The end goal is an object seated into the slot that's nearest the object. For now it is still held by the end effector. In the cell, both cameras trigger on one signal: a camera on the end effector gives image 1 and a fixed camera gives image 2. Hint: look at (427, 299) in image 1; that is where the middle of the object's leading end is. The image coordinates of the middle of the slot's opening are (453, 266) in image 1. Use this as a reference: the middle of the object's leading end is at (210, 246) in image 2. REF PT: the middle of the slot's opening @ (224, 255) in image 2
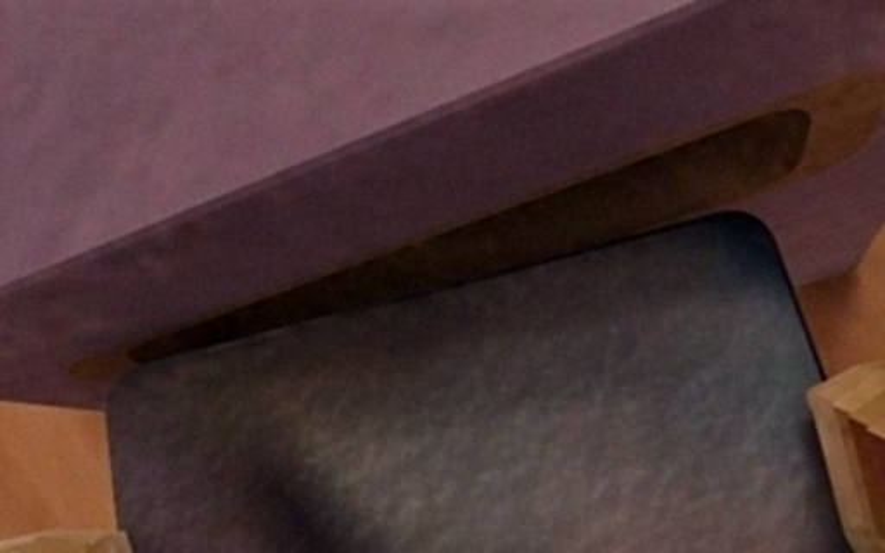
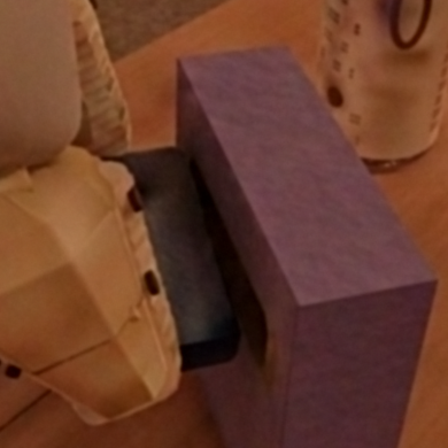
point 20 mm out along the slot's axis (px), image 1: (496, 423)
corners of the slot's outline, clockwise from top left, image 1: (106, 357), (817, 95), (798, 175), (215, 377)
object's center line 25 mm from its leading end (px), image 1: (476, 506)
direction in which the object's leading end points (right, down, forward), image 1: [-0.23, -0.93, 0.28]
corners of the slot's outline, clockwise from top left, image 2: (189, 148), (269, 323), (263, 377), (188, 200)
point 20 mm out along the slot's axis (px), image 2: (163, 265)
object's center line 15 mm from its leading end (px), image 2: (165, 254)
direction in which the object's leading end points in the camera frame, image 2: [0.95, -0.16, 0.25]
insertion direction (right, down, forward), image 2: [0.94, -0.16, 0.29]
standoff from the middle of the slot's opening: 3.3 mm
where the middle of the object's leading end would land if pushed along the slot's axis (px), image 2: (220, 244)
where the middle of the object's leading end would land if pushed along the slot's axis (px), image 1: (421, 274)
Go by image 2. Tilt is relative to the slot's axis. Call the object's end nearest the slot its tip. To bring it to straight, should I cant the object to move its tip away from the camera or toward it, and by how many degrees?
Tip away from the camera, 2°
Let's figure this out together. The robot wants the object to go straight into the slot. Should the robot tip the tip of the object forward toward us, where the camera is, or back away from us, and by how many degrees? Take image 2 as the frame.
Back away from us, 2 degrees.
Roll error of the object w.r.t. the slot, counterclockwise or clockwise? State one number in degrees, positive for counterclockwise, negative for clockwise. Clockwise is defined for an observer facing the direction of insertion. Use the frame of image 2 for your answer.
-11
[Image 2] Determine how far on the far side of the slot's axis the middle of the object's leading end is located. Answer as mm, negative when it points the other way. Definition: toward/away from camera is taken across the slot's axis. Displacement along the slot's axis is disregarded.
2.1
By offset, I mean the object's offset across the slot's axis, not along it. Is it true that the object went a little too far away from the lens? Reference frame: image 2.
Yes
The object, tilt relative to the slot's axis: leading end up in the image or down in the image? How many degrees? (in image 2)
0°
